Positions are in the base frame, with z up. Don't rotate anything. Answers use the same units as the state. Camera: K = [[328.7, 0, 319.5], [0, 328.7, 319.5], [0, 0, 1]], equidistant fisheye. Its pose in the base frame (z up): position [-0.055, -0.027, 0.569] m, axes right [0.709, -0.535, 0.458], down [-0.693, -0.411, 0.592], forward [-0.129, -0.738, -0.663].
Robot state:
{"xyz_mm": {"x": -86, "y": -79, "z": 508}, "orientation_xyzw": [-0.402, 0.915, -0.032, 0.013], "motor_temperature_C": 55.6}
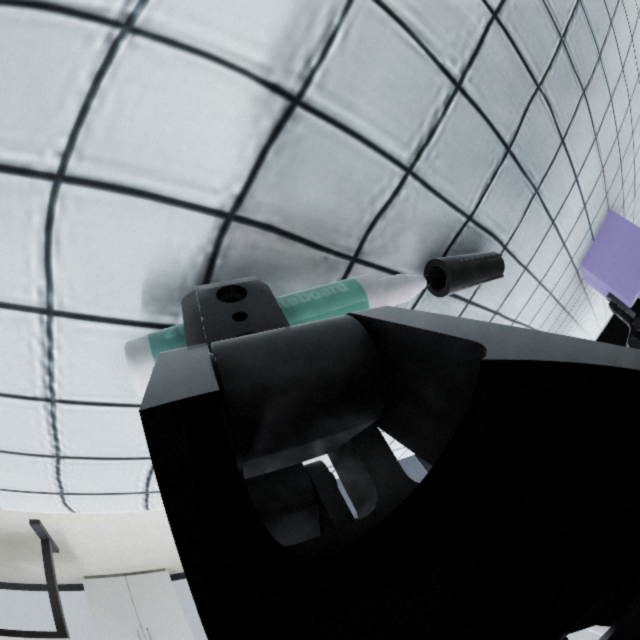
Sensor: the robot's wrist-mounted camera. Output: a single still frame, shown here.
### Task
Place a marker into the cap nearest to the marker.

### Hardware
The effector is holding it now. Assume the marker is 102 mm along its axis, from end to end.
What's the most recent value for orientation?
[-0.402, 0.915, -0.032, 0.013]
